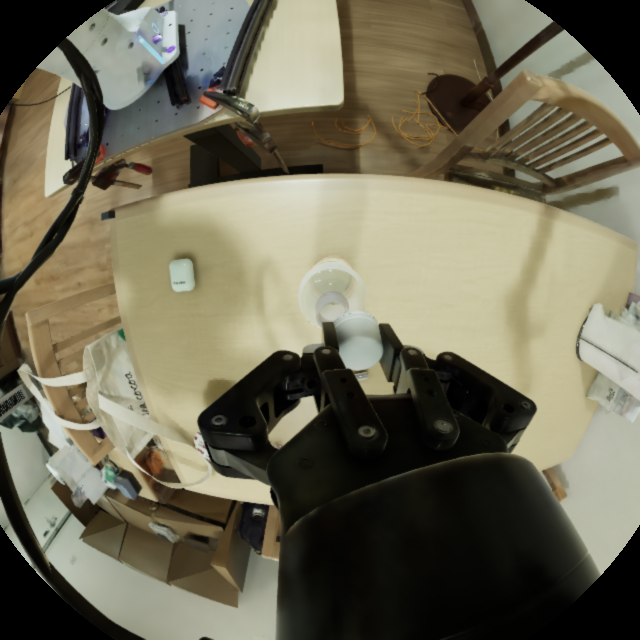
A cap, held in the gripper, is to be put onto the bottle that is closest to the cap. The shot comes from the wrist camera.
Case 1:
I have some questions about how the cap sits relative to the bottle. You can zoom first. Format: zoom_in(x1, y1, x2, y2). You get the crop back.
zoom_in(280, 260, 410, 390)
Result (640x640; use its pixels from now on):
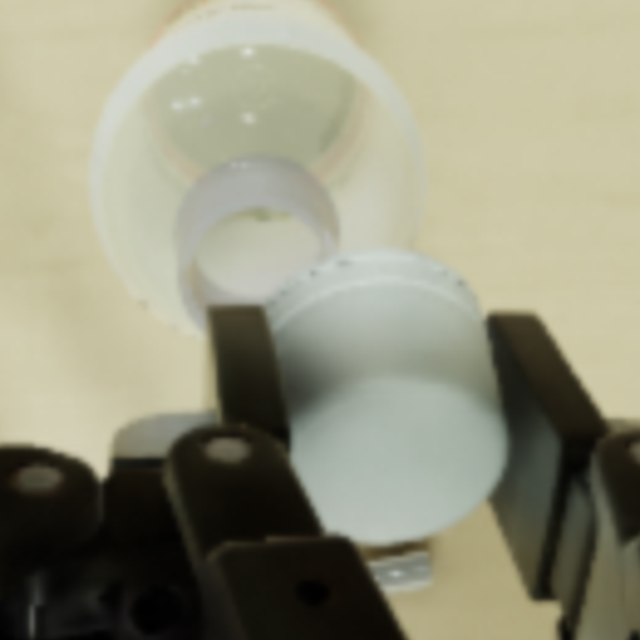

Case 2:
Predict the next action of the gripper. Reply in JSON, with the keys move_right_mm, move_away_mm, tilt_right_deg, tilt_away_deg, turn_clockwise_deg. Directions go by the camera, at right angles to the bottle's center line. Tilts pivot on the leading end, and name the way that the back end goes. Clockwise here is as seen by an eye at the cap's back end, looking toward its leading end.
{"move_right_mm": -13.7, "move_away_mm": -3.6, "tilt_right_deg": 0, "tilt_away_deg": -21, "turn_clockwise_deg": 0}
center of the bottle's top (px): (260,277)
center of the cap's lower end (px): (366,338)
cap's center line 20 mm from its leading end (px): (385,444)
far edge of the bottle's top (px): (272,355)
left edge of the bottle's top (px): (178,289)
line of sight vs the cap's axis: 41°
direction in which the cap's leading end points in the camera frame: [-0.02, -0.62, 0.78]
